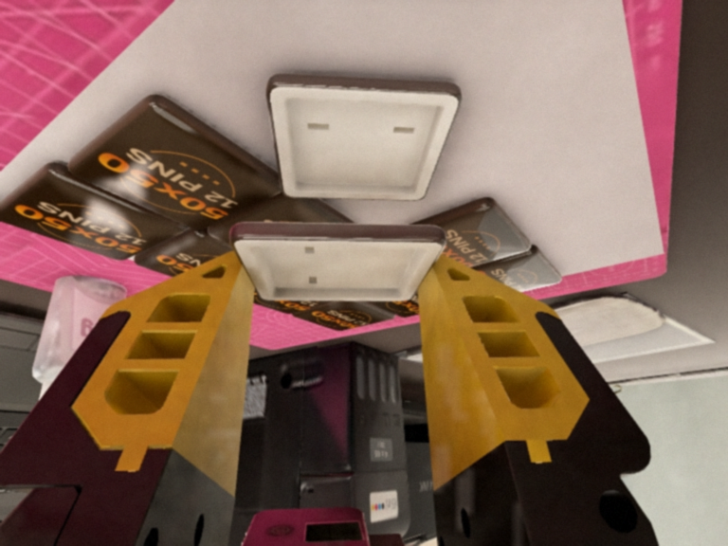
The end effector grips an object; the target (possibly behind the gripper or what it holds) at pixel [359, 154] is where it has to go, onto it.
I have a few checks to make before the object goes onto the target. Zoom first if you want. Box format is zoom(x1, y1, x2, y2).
zoom(170, 0, 590, 420)
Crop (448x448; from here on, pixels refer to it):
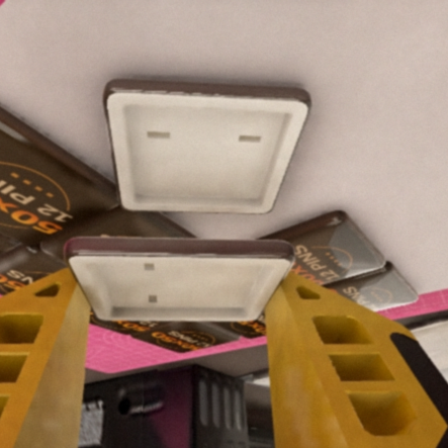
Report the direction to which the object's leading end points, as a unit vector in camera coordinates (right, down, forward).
[-0.02, -0.94, 0.34]
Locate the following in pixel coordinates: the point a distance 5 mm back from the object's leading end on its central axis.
[179, 290]
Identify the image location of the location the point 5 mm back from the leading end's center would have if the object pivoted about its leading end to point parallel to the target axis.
[179, 290]
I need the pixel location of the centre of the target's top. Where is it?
[202, 164]
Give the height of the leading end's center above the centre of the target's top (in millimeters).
30.8 mm
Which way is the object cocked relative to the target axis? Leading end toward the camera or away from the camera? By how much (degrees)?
toward, 4 degrees
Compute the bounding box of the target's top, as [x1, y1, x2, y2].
[99, 88, 318, 216]
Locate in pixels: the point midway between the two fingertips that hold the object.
[179, 280]
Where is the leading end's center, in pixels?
[179, 272]
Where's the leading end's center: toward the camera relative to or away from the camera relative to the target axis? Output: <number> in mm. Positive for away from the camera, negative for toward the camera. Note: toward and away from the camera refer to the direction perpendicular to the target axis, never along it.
5.6
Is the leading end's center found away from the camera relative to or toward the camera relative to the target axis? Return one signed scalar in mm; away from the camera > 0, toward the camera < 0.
5.6
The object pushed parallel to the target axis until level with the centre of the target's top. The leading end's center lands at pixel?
[179, 177]
